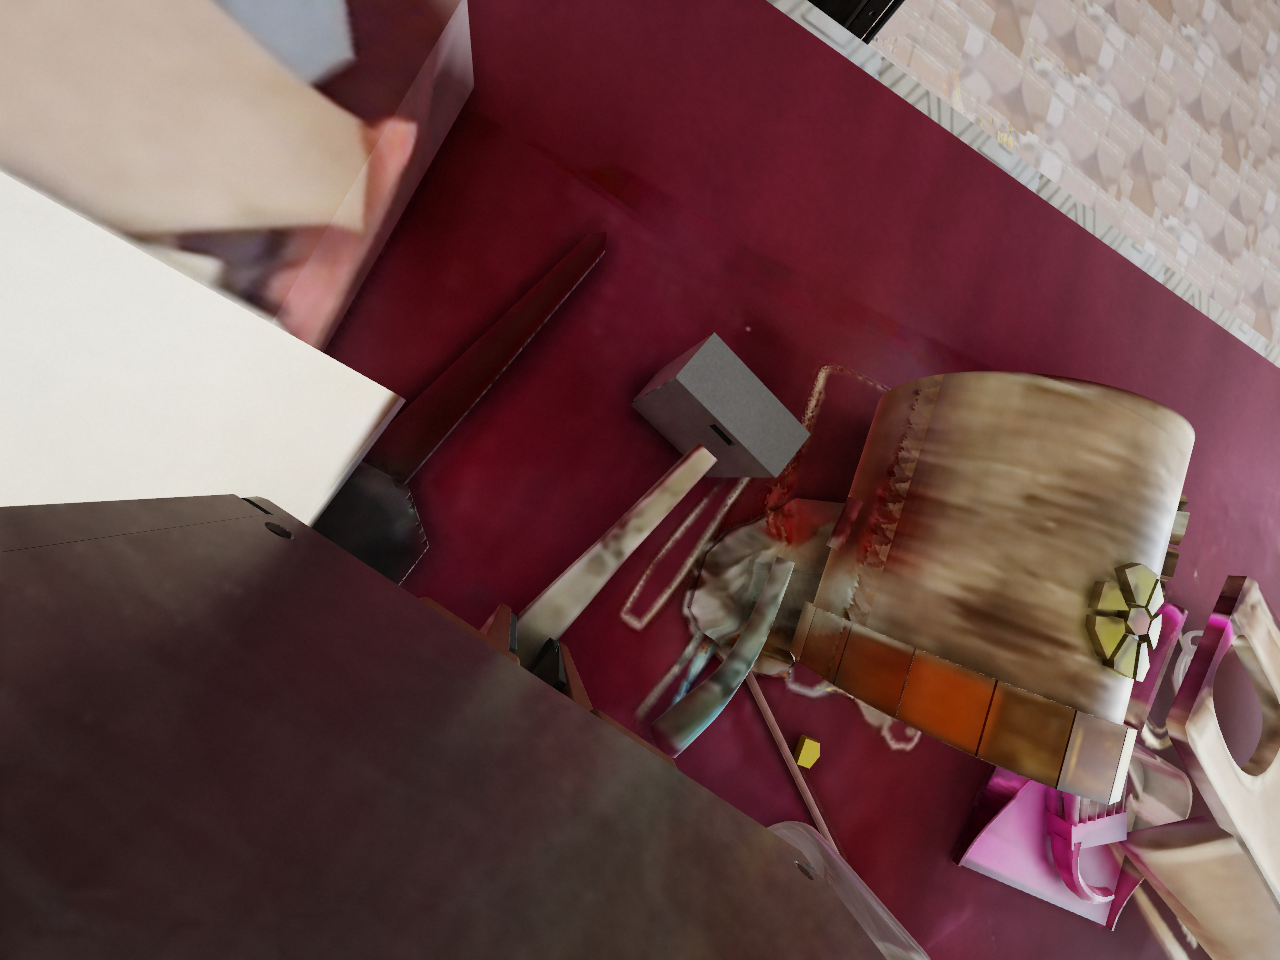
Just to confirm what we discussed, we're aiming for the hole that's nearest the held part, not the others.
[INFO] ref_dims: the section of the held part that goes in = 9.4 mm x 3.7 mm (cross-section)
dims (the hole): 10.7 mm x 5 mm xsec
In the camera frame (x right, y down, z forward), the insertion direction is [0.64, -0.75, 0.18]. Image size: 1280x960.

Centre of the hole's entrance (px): (722, 435)
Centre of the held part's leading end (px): (707, 450)
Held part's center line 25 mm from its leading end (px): (658, 502)
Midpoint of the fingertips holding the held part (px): (511, 656)
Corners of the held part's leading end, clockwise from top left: (697, 441), (700, 443), (717, 460), (714, 458)
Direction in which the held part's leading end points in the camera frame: [0.68, -0.73, -0.08]
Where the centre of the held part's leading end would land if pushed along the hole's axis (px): (722, 433)

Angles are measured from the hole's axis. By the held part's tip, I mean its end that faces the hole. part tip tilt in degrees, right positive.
4

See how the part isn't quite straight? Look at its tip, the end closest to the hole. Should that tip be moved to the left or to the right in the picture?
Left

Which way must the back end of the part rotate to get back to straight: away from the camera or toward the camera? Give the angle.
Toward the camera, 14°

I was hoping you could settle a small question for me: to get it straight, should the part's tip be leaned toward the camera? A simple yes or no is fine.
No

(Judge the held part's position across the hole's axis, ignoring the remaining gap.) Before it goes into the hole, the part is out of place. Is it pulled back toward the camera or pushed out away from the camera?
Pulled back

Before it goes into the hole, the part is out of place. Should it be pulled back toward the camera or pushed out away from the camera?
Pushed out
